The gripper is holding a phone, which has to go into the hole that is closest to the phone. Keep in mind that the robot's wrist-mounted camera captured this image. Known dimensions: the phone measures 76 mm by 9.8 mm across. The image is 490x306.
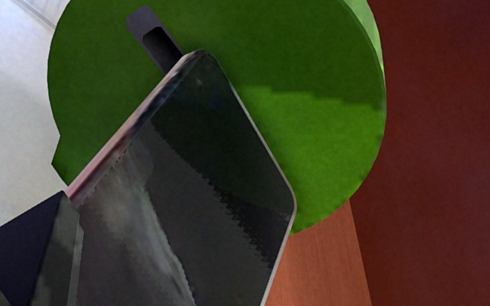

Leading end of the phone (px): (246, 127)
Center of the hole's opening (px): (207, 107)
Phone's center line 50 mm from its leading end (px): (203, 204)
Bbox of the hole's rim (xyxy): [138, 24, 273, 183]
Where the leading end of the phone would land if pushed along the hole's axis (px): (247, 121)

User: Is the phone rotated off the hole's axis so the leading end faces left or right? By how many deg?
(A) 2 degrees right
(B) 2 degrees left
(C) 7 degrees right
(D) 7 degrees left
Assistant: C

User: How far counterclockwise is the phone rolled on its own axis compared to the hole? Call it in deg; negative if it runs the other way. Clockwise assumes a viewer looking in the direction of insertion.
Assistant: -6

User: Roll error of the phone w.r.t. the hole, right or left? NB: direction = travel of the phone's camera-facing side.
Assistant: Right

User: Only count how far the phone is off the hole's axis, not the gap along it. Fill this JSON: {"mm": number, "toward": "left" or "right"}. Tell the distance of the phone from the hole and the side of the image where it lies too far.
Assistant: {"mm": 16.7, "toward": "right"}

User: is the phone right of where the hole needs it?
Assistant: yes

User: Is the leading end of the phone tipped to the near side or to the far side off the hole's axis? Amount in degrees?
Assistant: Near side, 3 degrees
